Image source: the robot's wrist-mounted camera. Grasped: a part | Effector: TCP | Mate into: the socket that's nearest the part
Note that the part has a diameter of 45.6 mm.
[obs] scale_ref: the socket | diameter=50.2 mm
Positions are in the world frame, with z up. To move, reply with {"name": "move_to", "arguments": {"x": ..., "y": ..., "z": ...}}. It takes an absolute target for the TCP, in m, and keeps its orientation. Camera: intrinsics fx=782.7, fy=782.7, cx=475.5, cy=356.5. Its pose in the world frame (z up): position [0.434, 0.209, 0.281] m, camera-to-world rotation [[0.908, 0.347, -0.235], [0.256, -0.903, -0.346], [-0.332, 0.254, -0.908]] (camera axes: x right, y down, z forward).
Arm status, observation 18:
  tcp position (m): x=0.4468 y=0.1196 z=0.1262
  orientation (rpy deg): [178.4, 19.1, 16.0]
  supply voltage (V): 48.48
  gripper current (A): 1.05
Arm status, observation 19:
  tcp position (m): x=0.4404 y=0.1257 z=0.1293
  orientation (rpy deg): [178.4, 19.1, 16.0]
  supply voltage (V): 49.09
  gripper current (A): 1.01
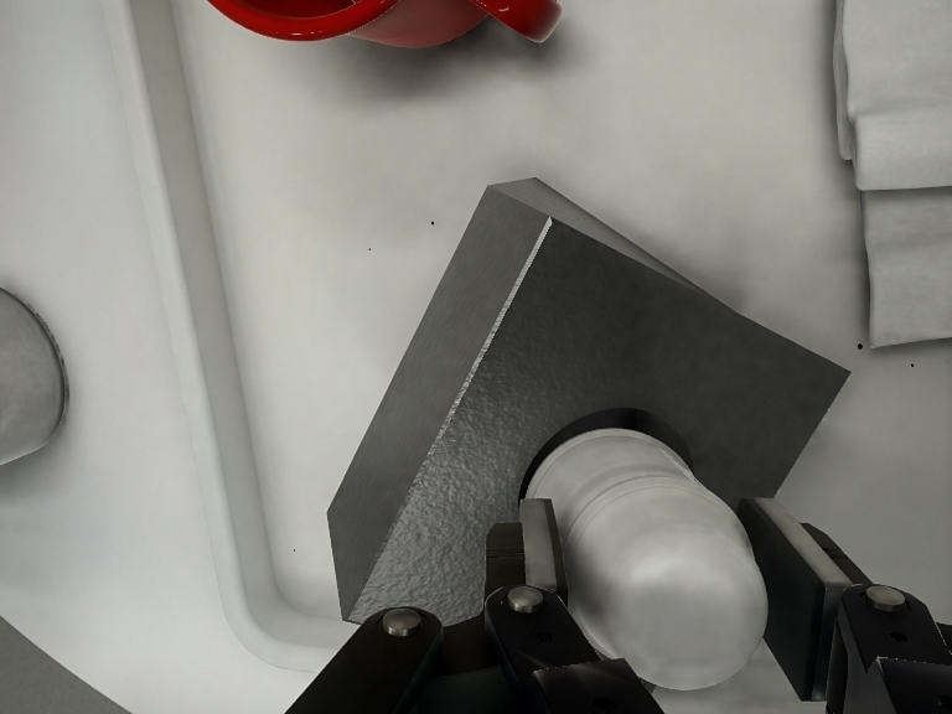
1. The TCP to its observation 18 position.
{"name": "move_to", "arguments": {"x": 0.4468, "y": 0.1196, "z": 0.1262}}

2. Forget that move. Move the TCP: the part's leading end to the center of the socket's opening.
{"name": "move_to", "arguments": {"x": 0.4372, "y": 0.1266, "z": 0.1204}}
